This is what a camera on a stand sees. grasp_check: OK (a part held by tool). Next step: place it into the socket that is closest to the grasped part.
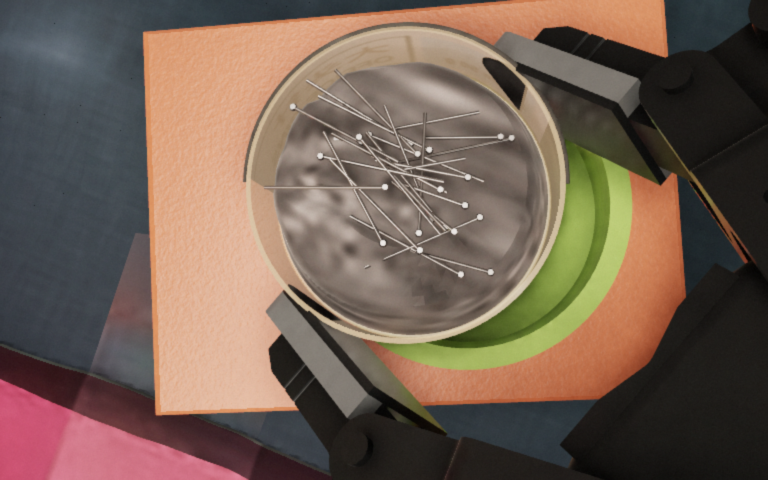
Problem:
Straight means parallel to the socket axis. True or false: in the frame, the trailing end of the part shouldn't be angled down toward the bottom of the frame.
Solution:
False
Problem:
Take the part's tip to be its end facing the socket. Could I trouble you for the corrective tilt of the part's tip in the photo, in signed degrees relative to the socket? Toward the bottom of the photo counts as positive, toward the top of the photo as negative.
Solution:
-2°
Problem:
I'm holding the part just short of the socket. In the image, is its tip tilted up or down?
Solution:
Down
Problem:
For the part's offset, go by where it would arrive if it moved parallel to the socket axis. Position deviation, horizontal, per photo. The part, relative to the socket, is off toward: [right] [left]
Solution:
Left
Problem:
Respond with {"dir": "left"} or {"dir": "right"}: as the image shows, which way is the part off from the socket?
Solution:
{"dir": "left"}
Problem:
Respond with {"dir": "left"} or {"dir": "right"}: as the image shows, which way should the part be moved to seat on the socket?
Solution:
{"dir": "right"}
